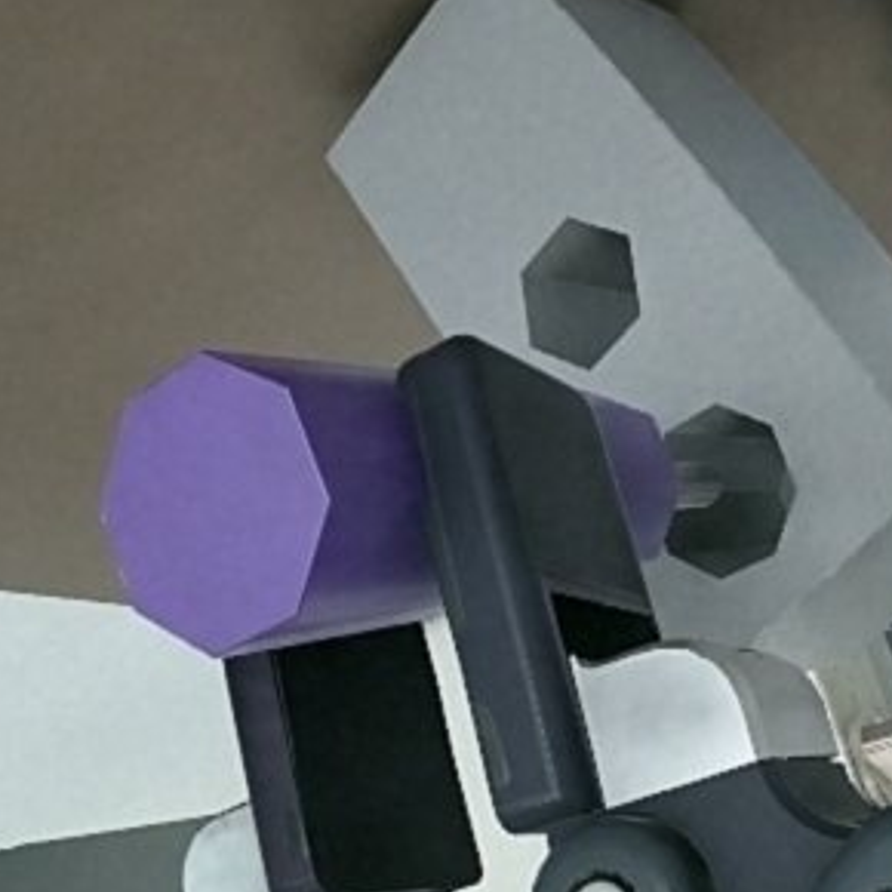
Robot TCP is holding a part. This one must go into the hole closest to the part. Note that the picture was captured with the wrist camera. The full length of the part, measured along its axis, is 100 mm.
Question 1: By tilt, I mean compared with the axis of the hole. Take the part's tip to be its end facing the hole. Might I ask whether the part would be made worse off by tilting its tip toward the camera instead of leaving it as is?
No

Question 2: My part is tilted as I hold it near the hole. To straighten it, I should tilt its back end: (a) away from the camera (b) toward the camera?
a

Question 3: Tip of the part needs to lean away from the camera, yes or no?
No

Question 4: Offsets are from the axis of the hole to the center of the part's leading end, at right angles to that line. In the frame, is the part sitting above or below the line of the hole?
Above
